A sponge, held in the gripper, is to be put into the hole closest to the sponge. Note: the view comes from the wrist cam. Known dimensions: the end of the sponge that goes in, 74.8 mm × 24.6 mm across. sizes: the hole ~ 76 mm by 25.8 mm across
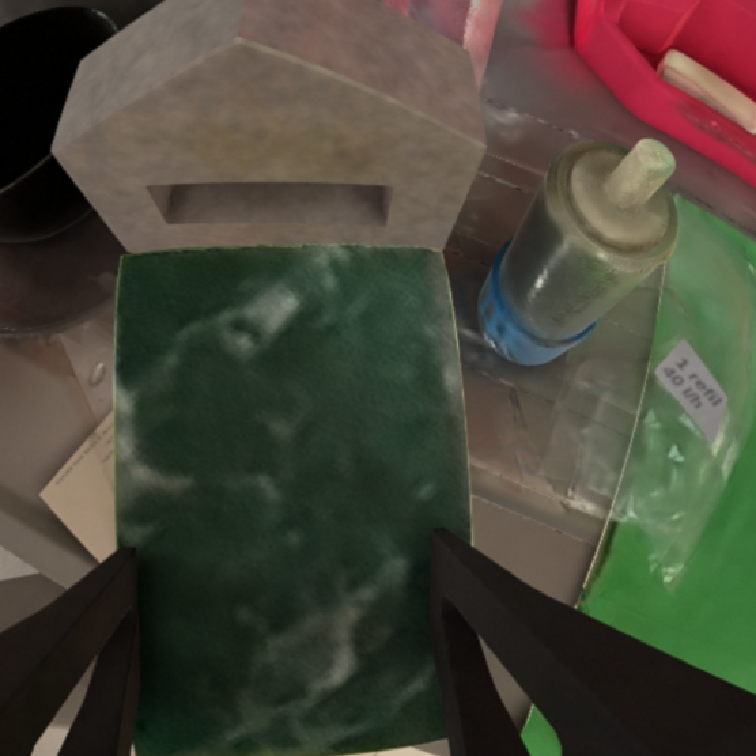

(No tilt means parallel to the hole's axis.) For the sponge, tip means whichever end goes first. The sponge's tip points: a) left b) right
a

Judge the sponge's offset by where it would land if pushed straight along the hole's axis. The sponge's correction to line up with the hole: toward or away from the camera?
Away

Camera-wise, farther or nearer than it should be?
Nearer

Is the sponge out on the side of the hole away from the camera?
No

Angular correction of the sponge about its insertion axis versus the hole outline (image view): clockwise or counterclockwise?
counterclockwise

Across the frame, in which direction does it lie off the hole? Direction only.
right

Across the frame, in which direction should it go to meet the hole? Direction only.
left
